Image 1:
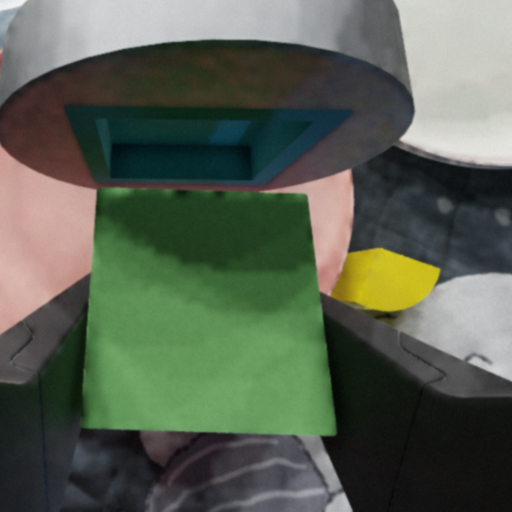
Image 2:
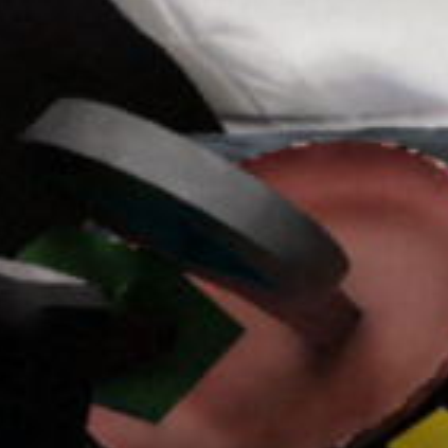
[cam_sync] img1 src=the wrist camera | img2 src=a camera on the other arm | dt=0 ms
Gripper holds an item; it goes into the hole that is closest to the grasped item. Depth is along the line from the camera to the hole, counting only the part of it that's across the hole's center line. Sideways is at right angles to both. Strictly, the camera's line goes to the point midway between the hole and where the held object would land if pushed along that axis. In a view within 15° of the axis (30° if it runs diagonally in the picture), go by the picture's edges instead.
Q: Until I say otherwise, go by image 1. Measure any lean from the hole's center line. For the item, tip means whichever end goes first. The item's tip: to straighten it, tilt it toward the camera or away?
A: Toward, by 6°.
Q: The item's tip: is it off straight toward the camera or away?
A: Away, by 6°.
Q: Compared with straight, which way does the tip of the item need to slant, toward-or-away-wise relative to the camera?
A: Toward the camera
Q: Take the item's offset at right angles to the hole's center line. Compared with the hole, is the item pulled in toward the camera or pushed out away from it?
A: Pushed out
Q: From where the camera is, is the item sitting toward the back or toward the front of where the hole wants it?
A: back
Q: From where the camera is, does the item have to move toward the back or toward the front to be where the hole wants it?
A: front
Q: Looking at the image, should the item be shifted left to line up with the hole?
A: No
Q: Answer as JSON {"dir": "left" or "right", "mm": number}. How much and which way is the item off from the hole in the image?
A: {"dir": "left", "mm": 1}
